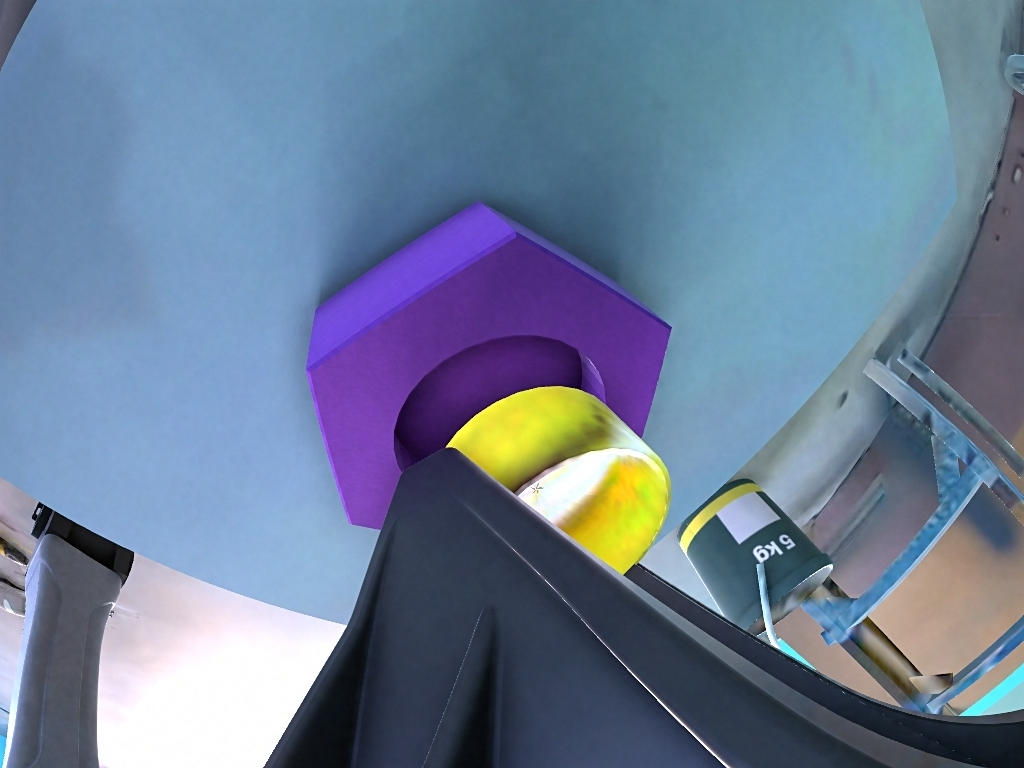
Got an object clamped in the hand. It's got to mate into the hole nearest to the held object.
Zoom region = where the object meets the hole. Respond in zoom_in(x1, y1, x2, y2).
zoom_in(250, 240, 710, 700)
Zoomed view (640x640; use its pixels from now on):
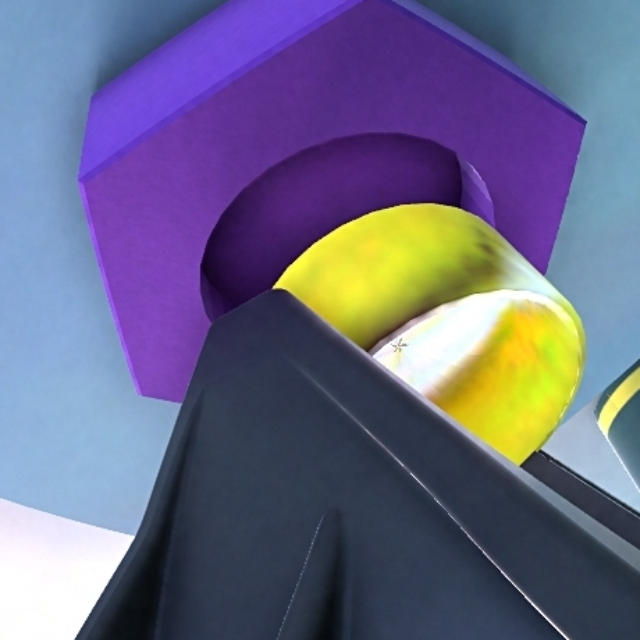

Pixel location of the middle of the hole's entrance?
x=355, y=269

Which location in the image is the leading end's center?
x=389, y=334

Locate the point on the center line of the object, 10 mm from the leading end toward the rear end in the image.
x=423, y=381

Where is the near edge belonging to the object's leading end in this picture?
x=335, y=222

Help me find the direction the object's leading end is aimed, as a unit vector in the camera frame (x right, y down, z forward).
[-0.38, -0.40, 0.83]

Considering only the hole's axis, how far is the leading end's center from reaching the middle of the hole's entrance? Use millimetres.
5.8 mm

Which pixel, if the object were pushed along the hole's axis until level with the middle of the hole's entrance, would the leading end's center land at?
x=375, y=304

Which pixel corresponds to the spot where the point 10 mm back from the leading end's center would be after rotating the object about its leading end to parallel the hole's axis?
x=417, y=391

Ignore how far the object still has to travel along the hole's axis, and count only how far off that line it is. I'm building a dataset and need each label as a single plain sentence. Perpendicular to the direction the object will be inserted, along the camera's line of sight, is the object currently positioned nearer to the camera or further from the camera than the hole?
It is positioned further from the camera.

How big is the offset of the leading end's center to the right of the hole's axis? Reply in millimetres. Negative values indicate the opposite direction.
0.6

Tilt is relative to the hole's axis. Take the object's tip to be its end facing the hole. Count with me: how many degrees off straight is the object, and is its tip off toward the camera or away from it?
7 degrees, away from the camera.

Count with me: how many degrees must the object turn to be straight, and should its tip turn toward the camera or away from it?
7 degrees, toward the camera.

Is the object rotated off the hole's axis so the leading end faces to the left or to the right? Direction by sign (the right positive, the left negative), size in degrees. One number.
-7

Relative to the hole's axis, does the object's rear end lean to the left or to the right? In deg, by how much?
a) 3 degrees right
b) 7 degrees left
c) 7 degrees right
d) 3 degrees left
c
